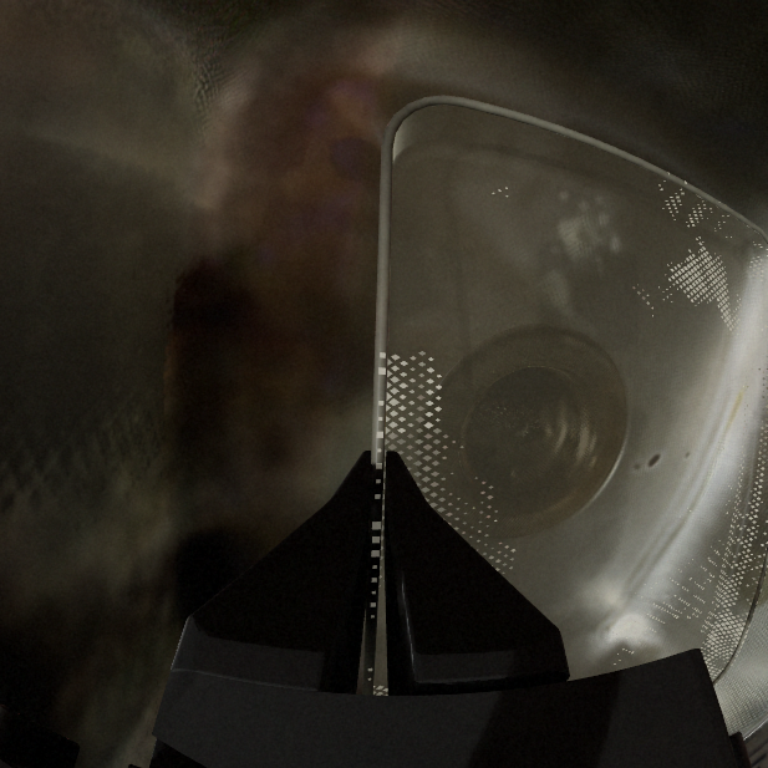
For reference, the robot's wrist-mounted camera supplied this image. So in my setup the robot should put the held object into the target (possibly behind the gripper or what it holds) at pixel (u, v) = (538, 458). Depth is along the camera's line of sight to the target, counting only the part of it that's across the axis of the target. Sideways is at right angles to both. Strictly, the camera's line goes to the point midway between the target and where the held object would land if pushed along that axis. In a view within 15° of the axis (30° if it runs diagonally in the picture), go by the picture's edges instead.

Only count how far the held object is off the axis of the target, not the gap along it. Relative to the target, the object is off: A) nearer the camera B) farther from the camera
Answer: B
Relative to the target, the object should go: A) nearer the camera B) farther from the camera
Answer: A
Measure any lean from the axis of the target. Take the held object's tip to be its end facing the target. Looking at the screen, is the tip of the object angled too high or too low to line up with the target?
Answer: Too low
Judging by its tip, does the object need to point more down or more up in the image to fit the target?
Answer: up
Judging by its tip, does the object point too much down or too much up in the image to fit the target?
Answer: down
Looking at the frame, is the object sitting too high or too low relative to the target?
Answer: Too high
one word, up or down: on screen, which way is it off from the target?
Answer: up
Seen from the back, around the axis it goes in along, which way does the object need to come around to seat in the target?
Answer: Clockwise
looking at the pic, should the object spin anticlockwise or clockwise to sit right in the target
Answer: clockwise
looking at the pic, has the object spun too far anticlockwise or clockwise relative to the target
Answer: anticlockwise
